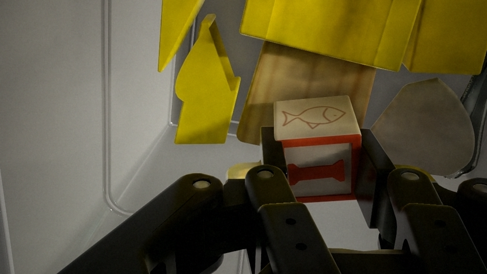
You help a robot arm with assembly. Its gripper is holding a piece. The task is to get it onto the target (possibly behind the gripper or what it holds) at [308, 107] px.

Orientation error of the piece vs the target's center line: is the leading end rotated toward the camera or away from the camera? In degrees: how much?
5.2° toward
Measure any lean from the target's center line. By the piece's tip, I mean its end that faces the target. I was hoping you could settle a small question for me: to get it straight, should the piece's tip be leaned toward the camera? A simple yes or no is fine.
No
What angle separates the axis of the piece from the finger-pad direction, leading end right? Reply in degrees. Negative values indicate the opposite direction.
+2.8
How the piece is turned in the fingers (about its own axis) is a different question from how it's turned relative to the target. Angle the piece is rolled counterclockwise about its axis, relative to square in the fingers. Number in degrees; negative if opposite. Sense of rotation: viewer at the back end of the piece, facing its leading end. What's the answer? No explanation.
+8.1
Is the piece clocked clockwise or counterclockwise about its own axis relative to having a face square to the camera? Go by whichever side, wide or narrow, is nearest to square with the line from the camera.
Clockwise
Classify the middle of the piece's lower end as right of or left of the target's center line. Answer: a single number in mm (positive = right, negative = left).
+0.2
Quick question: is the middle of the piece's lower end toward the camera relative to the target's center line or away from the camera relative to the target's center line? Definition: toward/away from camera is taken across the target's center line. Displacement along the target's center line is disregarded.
Away
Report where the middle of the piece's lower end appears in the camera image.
x=312, y=128
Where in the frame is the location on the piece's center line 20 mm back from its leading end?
x=316, y=155
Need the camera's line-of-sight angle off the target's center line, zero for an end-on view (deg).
23.4
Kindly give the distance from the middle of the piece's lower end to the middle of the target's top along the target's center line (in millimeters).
13.8
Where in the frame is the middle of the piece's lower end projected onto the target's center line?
x=310, y=120
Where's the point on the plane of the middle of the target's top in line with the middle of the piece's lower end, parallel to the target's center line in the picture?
x=310, y=115
